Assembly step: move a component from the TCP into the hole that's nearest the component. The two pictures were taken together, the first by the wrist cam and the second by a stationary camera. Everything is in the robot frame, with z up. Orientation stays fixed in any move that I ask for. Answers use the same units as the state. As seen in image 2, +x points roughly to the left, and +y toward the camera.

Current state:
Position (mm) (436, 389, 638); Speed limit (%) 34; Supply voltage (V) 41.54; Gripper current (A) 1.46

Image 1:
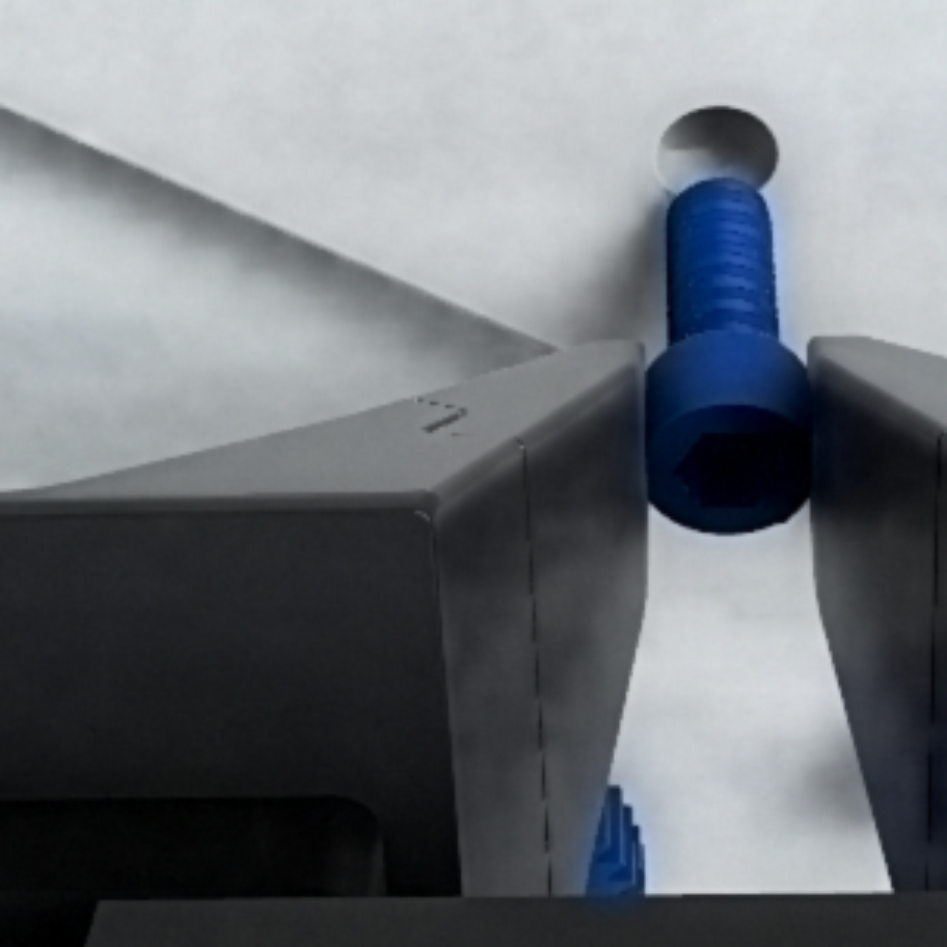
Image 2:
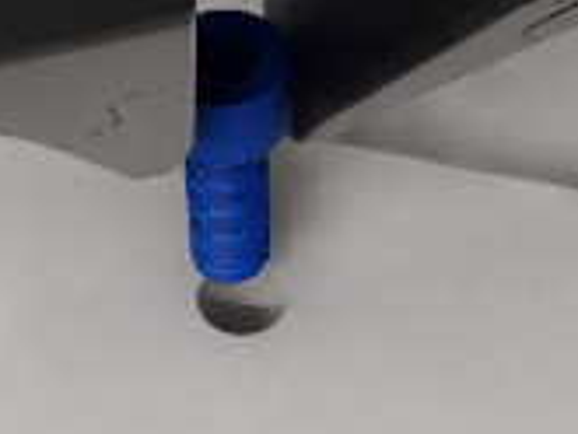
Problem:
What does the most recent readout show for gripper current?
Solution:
1.46 A
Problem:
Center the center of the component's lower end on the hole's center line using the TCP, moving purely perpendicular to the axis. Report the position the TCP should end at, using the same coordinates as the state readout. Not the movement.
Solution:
(434, 393, 638)
